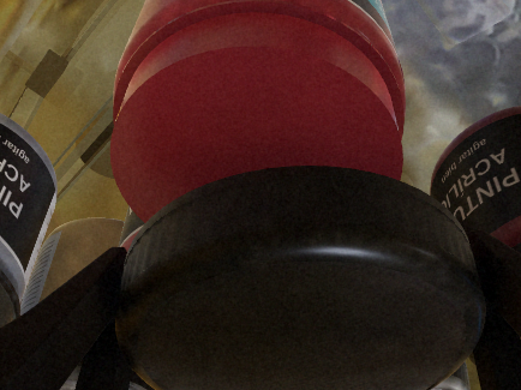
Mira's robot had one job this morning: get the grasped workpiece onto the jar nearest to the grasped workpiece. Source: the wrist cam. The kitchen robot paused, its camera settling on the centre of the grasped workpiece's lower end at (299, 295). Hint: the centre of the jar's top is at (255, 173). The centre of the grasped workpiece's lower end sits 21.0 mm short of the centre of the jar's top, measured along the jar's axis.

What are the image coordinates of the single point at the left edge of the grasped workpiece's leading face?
(126, 292)
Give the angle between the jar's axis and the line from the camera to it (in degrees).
43 degrees
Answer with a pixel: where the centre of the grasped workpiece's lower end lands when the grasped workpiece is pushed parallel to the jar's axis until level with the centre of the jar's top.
(297, 217)
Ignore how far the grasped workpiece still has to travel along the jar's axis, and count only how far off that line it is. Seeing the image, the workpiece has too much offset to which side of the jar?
The right
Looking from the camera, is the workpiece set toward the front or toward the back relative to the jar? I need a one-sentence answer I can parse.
It is set toward the back.
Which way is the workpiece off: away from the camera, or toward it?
away
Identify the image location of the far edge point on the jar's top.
(257, 265)
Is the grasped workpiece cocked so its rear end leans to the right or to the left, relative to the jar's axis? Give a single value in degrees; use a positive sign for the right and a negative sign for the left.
1
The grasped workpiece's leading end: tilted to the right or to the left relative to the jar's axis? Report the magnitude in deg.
left, 1 degree
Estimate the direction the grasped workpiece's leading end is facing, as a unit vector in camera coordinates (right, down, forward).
[-0.02, -0.59, 0.81]
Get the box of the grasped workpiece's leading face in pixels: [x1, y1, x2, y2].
[124, 165, 472, 376]
